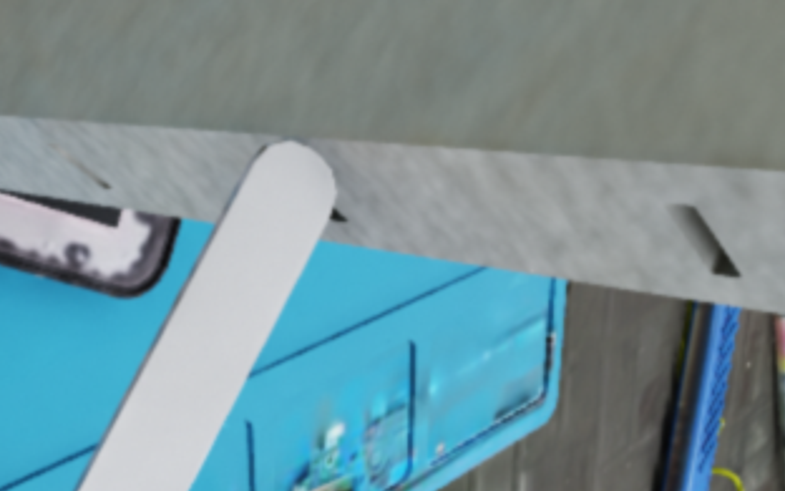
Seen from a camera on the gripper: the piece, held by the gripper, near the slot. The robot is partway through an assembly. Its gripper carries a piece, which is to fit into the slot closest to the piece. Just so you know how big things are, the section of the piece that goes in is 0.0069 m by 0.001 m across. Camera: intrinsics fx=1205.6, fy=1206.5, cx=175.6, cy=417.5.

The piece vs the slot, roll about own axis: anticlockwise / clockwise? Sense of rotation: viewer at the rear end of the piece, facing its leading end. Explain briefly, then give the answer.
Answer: Across its leading end, its midline runs from (276, 125) to (343, 174)
Matched to the slot, that would run from (284, 124) to (335, 174)
So it's rolled about 17° anticlockwise
Answer: Anticlockwise

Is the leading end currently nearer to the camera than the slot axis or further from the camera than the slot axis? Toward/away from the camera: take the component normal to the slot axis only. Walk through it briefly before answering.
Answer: Leading end at (310, 150), slot at (312, 194)
Gap along the axis ≈ 0.4 mm
Pushed straight in, it lands at (313, 144)
Its miss has a component of 44.7 px nearer to the camera
Scale that way ≈ 4.92 px/mm
Offset = 44.7 / 4.92 = 9.1 mm
Answer: Nearer

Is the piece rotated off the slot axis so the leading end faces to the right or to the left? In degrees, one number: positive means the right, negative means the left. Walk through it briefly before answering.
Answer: Leading end at (310, 150)
20 mm back along its center line: (171, 414)
If it were straight, that would be at (174, 415)
The difference has a component of 2.3 px to the left
At about 15.4 px/mm, that's 2.3 / 15.4 = 0.1 mm
Its rear end leans asin(0.1 / 20) = 0° that way
Answer: 0

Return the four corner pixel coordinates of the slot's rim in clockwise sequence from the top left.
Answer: (272, 164), (290, 166), (350, 223), (332, 220)

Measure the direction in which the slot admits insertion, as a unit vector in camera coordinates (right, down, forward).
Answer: [0.46, -0.88, 0.11]

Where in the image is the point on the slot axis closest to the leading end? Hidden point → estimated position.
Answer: (309, 199)
